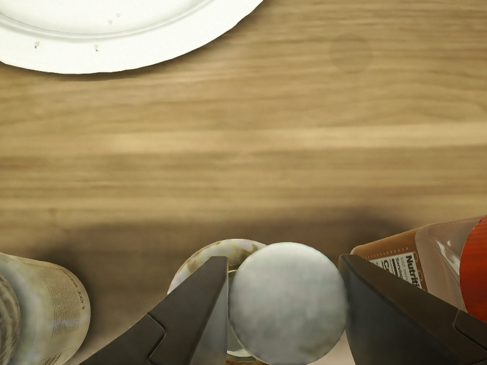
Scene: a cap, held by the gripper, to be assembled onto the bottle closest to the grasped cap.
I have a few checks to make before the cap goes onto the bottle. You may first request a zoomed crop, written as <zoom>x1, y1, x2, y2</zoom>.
<zoom>130, 115, 380, 365</zoom>
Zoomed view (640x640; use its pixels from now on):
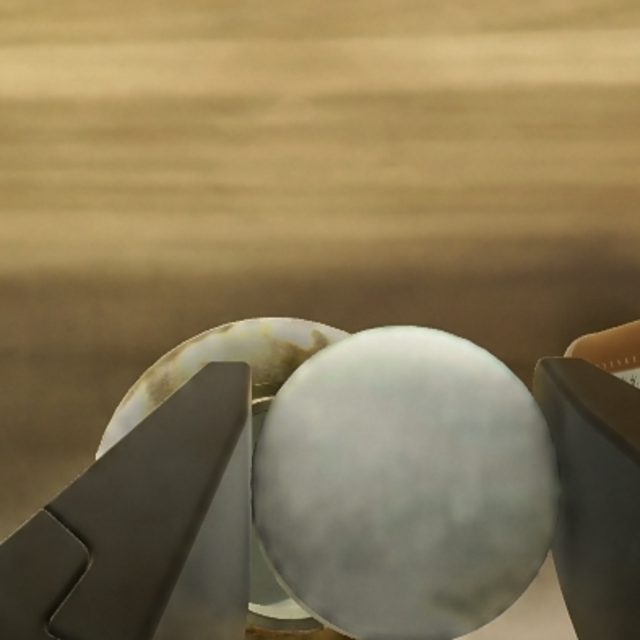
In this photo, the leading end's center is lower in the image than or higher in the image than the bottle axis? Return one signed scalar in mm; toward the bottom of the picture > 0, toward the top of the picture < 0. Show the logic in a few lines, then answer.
Leading end at x=395, y=487, bottle at x=291, y=511
Gap along the axis ≈ 3.9 mm
Pushed straight on, it lands at x=388, y=486
Its miss has a component of 24.9 px toward the top of the picture
Scale that way ≈ 10.81 px/mm
Offset = 24.9 / 10.81 = 2.3 mm
Answer: -2.3
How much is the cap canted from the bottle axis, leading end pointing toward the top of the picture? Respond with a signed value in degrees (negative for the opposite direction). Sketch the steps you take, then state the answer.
Leading end at x=395, y=487
10 mm back along its center line: x=405, y=479
If it were straight, that would be at x=414, y=490
The difference has a component of 10.9 px toward the top of the picture
At about 12.16 px/mm, that's 10.9 / 12.16 = 0.9 mm
Its tail end leans asin(0.9 / 10) = 5° that way, so its leading end points toward the bottom of the picture
Answer: -5
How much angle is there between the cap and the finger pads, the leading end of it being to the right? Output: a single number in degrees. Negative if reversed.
+1
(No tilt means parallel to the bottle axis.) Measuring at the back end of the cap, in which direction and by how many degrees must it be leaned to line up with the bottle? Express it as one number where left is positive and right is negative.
-4°
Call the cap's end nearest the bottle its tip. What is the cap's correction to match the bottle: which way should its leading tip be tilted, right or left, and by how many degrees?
Left, 4 degrees
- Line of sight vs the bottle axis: 5°
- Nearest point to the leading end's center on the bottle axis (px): x=295, y=513
